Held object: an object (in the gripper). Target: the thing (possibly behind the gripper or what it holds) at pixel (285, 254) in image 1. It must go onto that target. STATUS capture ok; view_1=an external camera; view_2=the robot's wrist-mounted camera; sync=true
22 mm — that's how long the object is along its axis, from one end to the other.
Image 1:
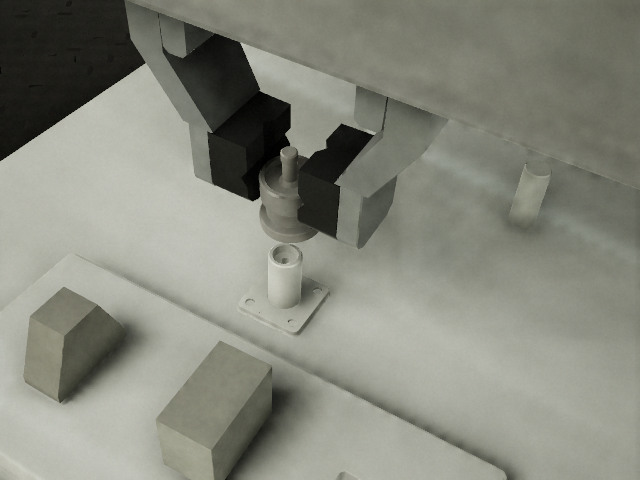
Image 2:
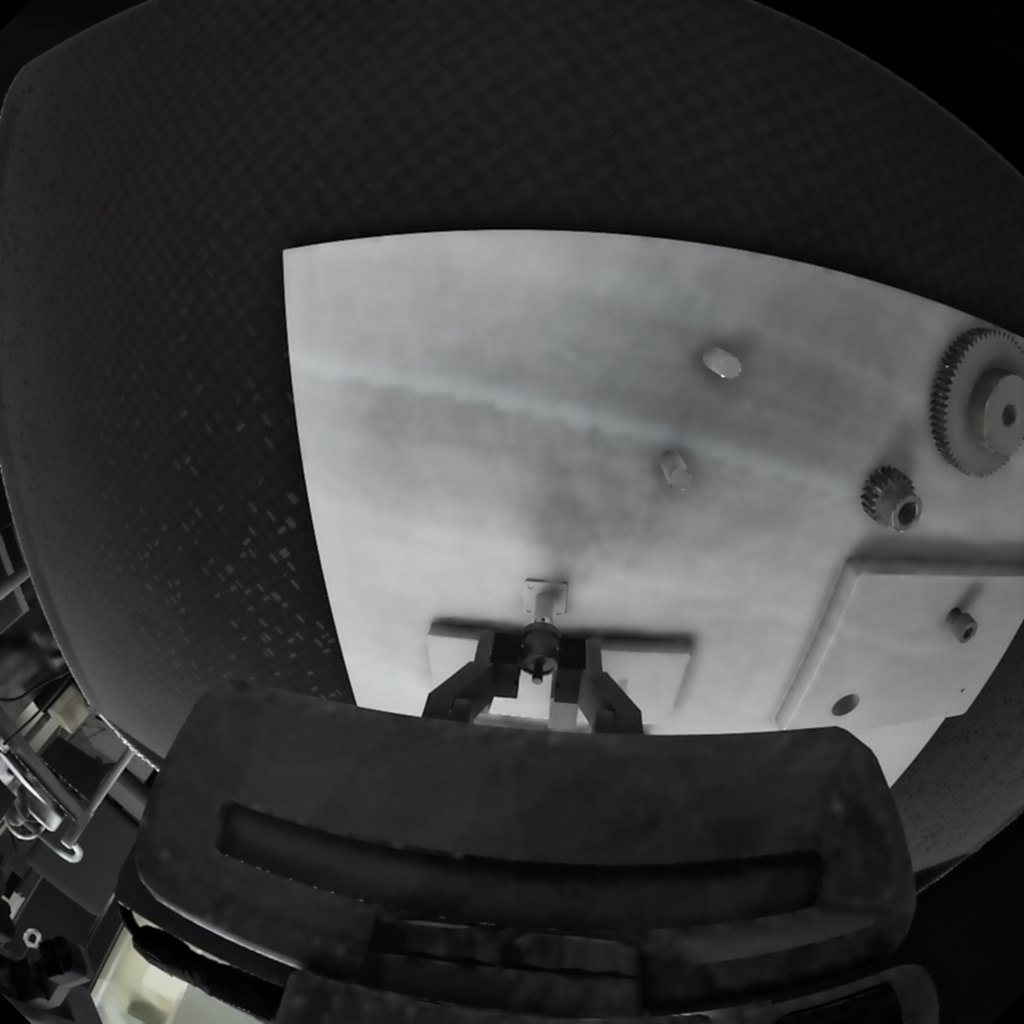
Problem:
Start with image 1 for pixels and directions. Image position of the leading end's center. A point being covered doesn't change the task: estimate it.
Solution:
(291,219)

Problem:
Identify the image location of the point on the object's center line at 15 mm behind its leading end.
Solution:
(290,174)

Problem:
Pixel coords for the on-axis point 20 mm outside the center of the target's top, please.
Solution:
(287,190)

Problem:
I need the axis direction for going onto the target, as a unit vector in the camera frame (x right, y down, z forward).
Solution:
[-0.05, 0.71, 0.70]

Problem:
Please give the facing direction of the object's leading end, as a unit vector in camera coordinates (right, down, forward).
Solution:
[0.00, 0.63, 0.78]

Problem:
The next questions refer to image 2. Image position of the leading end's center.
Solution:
(541,634)

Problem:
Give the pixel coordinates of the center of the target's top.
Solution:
(542,622)

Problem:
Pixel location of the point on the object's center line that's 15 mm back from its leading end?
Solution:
(538,666)

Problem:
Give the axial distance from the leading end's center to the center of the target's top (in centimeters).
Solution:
0.96

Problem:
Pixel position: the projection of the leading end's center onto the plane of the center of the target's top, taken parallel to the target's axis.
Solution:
(543,618)

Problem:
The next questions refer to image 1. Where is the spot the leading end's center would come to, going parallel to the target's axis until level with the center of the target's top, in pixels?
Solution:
(290,248)

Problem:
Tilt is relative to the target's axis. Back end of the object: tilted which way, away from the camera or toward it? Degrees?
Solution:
Toward the camera, 7°

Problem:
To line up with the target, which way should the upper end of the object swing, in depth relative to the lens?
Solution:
Away from the lens

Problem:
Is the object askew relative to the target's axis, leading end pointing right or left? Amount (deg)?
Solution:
3 degrees right

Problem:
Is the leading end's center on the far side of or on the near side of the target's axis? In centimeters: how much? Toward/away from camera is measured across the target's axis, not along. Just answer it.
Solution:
0.20 cm to the far side

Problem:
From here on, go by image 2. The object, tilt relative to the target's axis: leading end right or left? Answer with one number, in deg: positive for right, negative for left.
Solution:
-1
